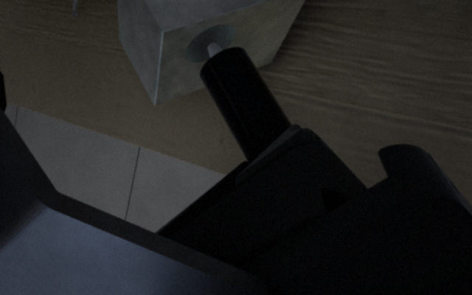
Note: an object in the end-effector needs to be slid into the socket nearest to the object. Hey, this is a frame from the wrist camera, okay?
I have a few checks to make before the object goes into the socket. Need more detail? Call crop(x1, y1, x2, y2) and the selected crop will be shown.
crop(130, 0, 310, 180)
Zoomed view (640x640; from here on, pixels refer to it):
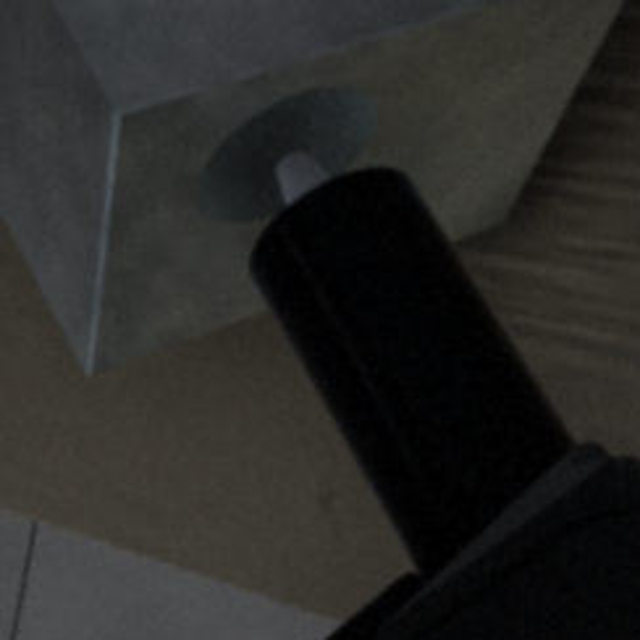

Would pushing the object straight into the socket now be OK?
No. Swing the object's tail end 5° away from the camera, pivoting on its leading end. Then slide it straight in.
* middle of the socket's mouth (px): [287, 157]
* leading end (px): [291, 163]
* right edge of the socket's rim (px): [375, 102]
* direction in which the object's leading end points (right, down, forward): [-0.47, -0.83, 0.32]
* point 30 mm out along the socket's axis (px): [401, 345]
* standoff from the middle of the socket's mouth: 1 mm
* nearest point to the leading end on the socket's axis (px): [291, 164]
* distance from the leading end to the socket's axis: 0 mm
